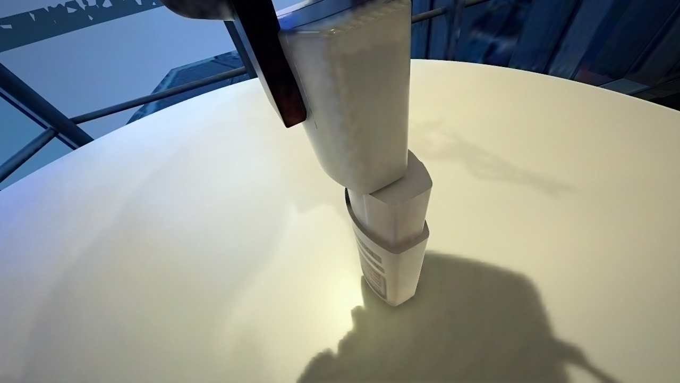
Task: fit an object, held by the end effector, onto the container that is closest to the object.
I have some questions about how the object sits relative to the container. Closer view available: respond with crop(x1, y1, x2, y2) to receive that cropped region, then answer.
crop(190, 0, 550, 360)
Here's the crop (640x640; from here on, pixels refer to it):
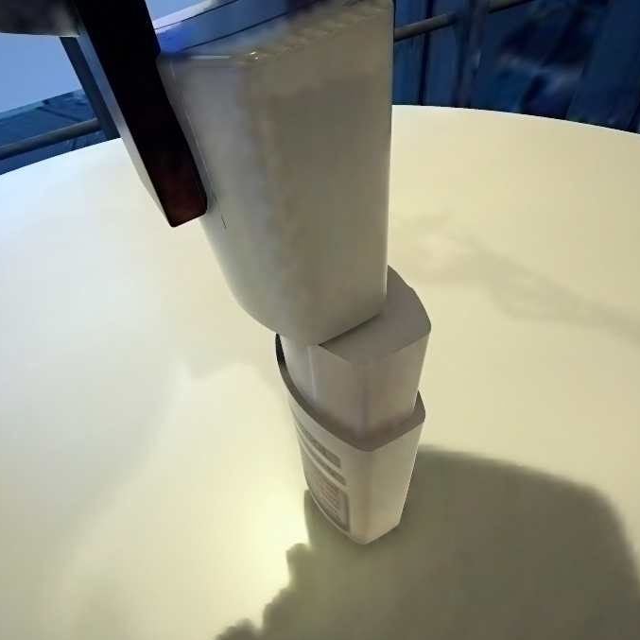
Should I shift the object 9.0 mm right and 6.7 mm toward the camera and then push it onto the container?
No. Tilt the object's tail end 2.7° right, pivoting on its lower end. Then make that move, and slide it straight on.
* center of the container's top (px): (337, 288)
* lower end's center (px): (292, 267)
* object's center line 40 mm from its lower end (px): (246, 50)
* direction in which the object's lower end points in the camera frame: [0.22, 0.65, 0.73]
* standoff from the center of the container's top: 1.9 mm
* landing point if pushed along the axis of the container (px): (293, 274)
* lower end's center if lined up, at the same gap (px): (337, 281)
